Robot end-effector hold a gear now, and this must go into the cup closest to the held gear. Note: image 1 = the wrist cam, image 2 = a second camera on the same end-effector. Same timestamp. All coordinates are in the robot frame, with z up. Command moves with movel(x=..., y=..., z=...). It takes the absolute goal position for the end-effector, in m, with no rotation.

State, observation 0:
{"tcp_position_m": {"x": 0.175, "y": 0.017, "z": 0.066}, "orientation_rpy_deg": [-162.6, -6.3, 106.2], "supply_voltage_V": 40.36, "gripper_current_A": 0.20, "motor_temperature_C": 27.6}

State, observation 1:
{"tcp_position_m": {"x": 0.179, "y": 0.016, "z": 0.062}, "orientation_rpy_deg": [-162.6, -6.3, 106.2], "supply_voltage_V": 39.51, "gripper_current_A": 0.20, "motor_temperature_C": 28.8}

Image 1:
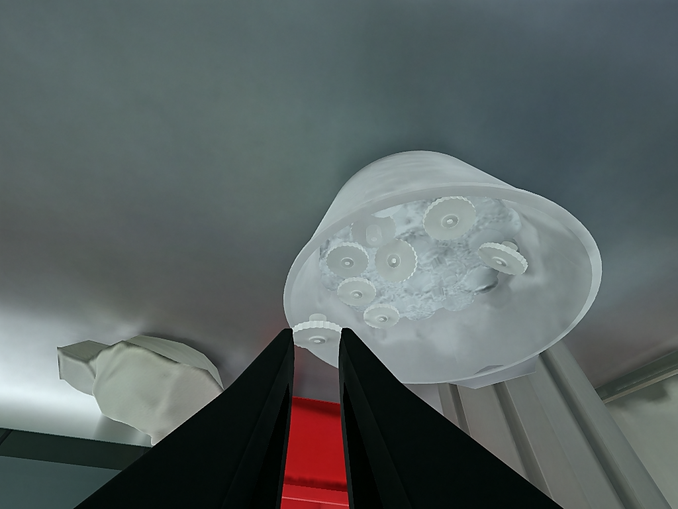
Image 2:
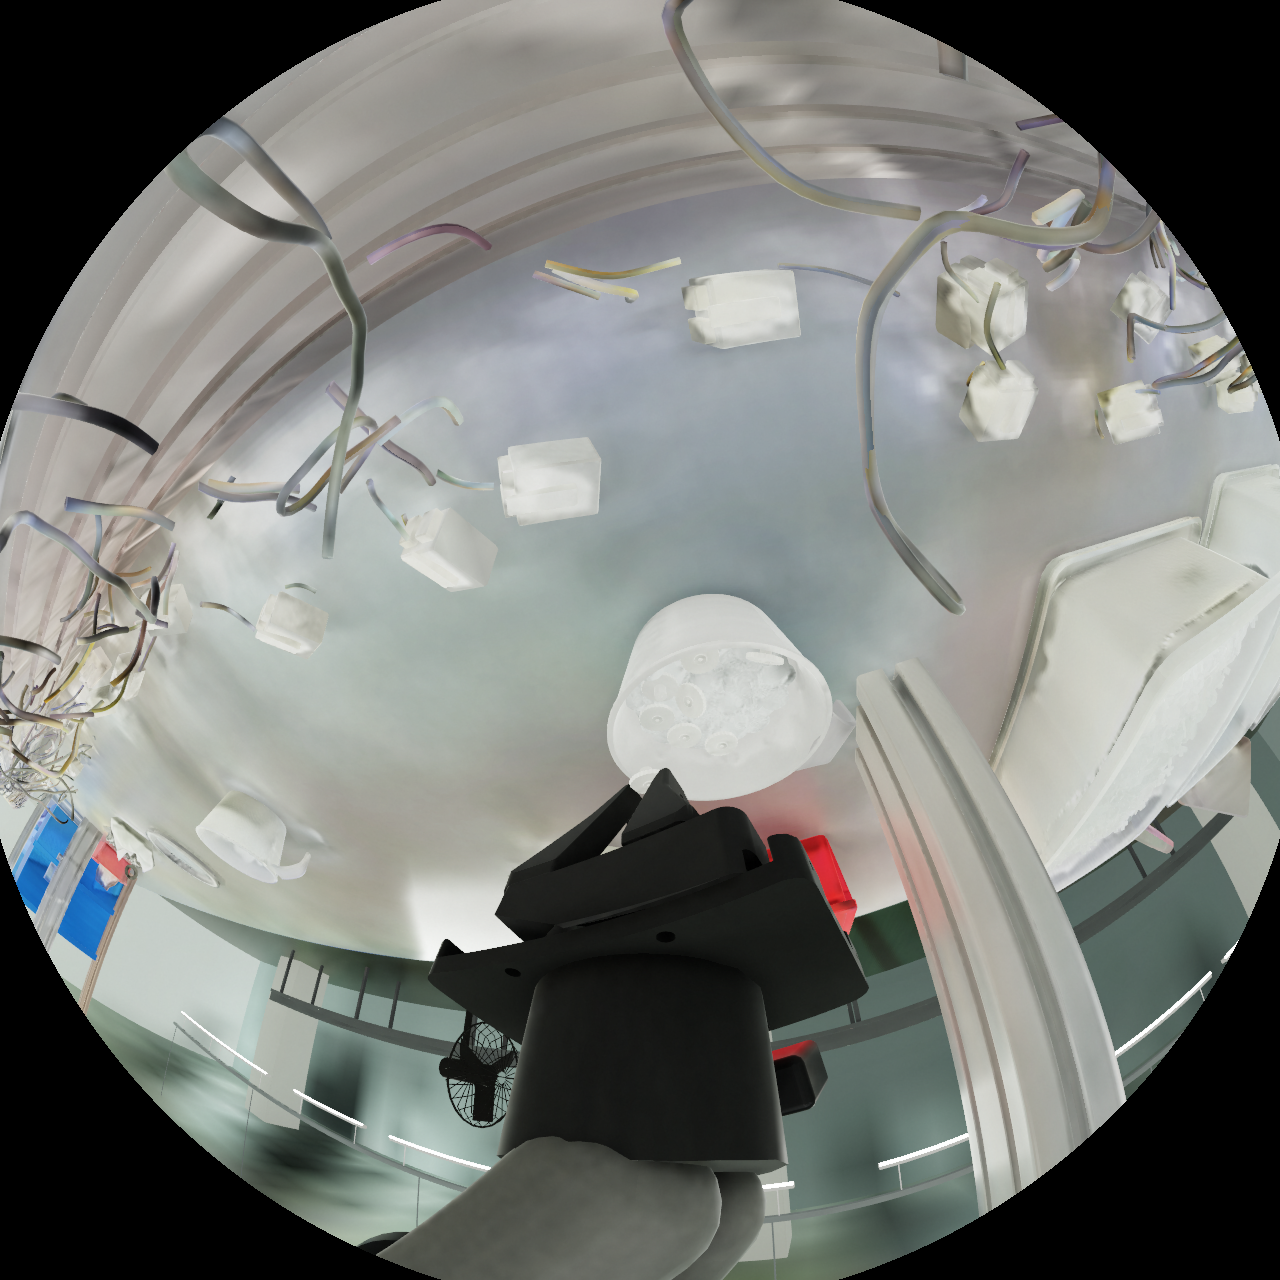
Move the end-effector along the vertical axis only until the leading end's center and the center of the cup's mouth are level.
movel(x=0.179, y=0.016, z=0.058)

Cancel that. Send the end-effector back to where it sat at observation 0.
movel(x=0.175, y=0.017, z=0.066)

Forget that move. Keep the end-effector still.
movel(x=0.179, y=0.016, z=0.062)
